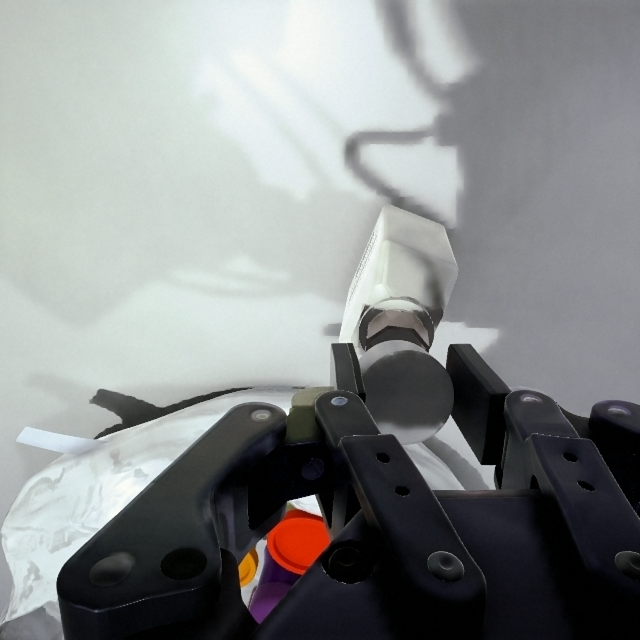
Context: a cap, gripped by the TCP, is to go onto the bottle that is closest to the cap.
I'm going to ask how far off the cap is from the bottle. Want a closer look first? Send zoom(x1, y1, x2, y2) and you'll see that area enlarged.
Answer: zoom(310, 280, 470, 440)
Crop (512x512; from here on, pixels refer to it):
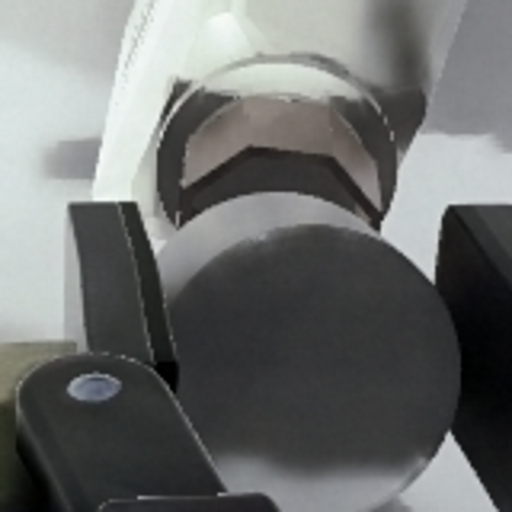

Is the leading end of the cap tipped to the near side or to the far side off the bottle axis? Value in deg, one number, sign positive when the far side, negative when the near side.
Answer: 18.4

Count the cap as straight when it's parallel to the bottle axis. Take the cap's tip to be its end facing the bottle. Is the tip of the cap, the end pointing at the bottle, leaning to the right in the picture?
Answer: No

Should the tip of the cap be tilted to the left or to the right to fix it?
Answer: The tip should be tilted to the right.

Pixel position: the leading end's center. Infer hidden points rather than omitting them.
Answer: [273, 333]

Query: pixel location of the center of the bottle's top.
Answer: [276, 240]

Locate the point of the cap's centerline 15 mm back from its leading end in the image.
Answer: [302, 371]

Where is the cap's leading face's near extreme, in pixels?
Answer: [263, 192]

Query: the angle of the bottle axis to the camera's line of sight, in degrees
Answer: 29.3 deg

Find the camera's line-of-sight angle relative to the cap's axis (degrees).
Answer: 17.4 deg

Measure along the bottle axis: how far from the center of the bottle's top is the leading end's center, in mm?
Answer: 20.6 mm

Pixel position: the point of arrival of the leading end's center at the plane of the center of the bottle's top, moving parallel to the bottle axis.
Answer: [272, 238]
